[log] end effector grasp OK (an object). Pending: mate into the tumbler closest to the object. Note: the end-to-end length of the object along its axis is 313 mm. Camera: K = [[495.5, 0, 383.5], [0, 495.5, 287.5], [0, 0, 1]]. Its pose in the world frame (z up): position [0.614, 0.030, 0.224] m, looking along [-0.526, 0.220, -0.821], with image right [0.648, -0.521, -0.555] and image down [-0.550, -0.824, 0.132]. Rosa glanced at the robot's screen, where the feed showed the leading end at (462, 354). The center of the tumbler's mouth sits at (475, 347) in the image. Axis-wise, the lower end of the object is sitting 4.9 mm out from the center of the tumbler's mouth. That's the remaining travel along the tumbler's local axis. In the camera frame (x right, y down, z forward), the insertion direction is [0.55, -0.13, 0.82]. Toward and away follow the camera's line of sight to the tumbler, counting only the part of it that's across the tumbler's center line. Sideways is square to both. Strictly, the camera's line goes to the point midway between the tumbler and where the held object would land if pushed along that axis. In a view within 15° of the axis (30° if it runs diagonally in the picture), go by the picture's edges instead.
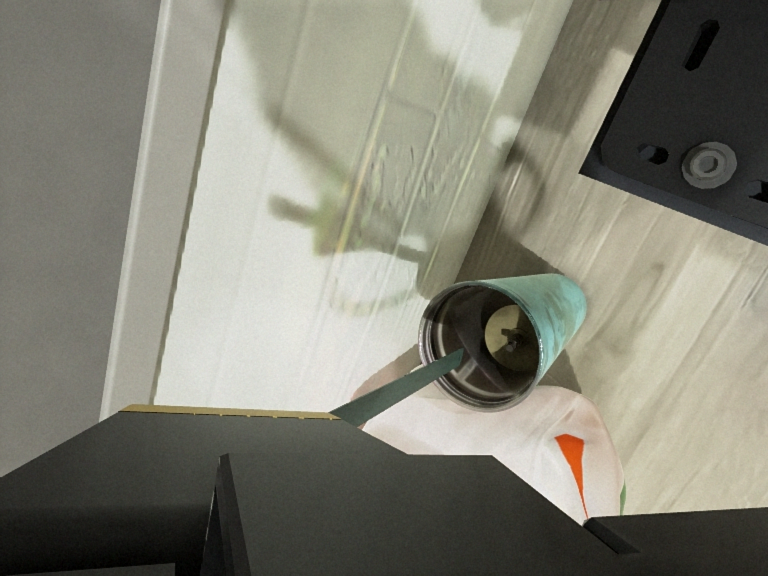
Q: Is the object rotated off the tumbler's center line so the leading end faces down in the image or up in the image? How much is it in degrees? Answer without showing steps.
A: 0°
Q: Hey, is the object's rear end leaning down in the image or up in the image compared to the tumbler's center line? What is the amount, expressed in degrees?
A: 0°
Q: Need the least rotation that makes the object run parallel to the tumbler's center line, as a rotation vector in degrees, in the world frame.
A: [0, -14, 0]
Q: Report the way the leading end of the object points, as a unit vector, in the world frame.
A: [-0.23, 0.01, -0.97]
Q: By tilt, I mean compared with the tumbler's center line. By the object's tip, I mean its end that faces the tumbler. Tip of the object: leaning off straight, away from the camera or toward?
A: Away
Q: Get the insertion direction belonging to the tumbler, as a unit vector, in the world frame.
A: [0.00, 0.00, -1.00]
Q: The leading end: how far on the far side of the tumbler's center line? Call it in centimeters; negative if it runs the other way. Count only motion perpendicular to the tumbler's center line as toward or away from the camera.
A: 0.93
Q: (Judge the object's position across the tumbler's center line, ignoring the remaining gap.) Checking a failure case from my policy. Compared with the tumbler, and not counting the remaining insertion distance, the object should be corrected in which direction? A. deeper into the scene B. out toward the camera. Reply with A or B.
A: B
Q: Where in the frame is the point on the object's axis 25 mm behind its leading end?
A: (452, 359)
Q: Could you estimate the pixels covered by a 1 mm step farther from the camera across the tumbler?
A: 1.3
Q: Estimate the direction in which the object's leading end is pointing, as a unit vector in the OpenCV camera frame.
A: [0.39, 0.00, 0.92]
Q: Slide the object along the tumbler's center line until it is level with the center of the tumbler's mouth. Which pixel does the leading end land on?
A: (465, 353)
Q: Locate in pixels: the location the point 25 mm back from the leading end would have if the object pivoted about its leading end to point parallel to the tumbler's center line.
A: (445, 364)
